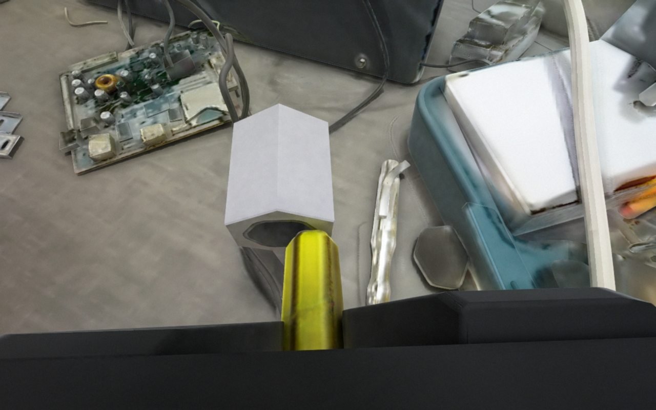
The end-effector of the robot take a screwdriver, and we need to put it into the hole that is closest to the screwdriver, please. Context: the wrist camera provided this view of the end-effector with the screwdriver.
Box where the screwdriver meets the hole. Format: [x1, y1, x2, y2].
[220, 130, 470, 380]
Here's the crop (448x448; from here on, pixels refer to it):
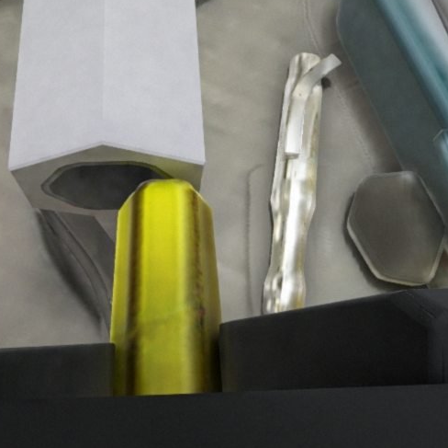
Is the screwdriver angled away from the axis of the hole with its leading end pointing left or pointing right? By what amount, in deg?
right, 1°
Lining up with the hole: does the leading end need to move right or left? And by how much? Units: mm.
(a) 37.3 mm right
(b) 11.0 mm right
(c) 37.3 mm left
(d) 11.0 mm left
d
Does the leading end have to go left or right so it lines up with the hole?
left
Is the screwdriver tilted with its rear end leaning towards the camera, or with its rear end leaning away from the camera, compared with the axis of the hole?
towards
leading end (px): (164, 191)
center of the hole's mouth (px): (112, 187)
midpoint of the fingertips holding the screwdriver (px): (167, 374)
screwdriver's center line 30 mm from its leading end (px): (167, 329)
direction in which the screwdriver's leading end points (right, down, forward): [-0.06, -0.77, 0.64]
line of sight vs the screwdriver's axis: 55°
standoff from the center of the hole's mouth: 1.1 mm
